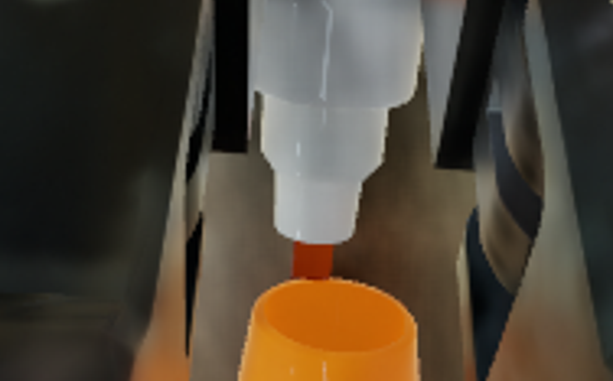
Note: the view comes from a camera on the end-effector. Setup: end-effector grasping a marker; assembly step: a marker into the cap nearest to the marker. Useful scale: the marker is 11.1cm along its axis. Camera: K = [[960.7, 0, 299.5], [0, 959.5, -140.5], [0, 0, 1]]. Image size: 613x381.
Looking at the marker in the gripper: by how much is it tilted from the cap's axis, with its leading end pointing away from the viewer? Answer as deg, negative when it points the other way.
0

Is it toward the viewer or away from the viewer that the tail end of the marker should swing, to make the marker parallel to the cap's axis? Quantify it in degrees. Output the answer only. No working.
0°

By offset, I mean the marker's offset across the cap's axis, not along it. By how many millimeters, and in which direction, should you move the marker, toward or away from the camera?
1.9 mm toward the camera

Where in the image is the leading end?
(308, 287)

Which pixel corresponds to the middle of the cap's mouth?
(334, 314)

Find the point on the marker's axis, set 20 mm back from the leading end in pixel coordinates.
(327, 74)

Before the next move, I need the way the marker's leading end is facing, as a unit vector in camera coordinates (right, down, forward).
[-0.09, 1.00, 0.02]

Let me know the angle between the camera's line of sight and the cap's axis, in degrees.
64°

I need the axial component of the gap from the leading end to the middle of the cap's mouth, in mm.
1.3 mm

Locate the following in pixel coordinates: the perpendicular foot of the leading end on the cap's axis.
(336, 300)

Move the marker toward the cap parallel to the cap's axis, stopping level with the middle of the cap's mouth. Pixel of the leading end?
(306, 301)
